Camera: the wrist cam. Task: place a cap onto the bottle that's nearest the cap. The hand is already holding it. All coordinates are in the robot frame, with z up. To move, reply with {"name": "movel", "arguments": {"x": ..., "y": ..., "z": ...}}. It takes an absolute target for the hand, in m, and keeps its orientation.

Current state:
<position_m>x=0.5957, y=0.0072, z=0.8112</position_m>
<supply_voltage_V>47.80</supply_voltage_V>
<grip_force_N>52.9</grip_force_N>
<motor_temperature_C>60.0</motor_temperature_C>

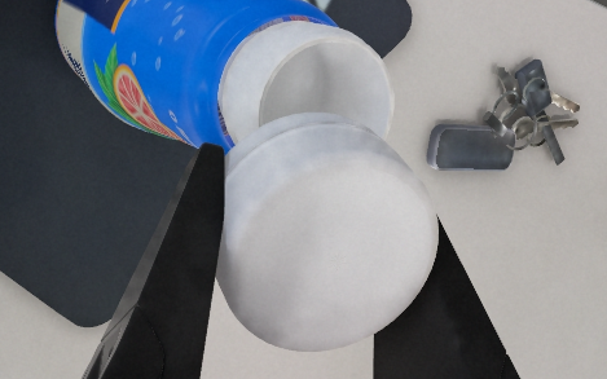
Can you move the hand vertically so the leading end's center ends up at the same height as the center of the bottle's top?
{"name": "movel", "arguments": {"x": 0.5957, "y": 0.0072, "z": 0.8043}}
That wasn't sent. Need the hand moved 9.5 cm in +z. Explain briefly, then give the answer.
Now at x=0.5957, y=0.0072, z=0.8112
Move by x=0.0000, y=0.0000, z=0.0950
x: 0.5957 + 0.0000 = 0.5957
y: 0.0072 + 0.0000 = 0.0072
z: 0.8112 + 0.0950 = 0.9062
Answer: {"name": "movel", "arguments": {"x": 0.5957, "y": 0.0072, "z": 0.9062}}
